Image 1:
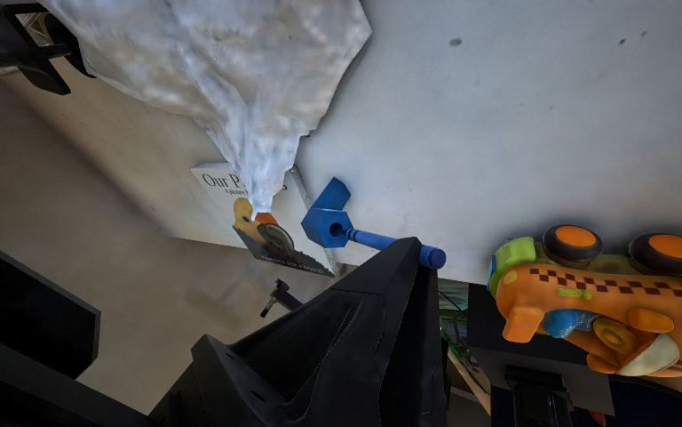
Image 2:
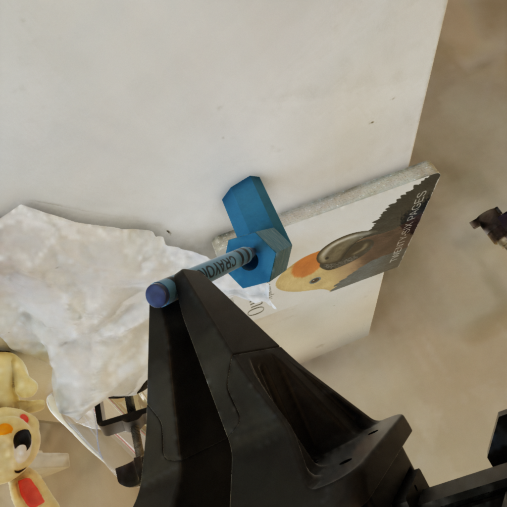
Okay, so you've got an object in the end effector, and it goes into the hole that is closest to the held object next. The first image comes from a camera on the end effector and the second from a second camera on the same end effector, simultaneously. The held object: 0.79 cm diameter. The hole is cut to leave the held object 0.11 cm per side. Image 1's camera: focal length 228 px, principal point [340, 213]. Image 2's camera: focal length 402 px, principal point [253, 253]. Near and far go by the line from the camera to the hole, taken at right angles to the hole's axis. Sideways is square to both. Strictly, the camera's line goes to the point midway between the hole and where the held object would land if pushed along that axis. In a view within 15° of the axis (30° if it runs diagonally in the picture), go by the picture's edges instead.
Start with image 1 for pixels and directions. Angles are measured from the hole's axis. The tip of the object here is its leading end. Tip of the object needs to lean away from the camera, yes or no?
No
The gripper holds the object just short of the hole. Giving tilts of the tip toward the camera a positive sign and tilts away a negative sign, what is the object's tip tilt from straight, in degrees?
-3°
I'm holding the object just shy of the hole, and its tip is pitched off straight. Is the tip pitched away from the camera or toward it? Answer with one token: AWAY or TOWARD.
AWAY
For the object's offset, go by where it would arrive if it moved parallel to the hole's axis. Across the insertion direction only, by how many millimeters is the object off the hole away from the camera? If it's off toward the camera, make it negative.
+5.8 mm
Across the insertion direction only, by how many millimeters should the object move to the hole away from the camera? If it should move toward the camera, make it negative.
-5.8 mm
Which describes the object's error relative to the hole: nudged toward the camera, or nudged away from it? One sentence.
It's nudged away from the camera.
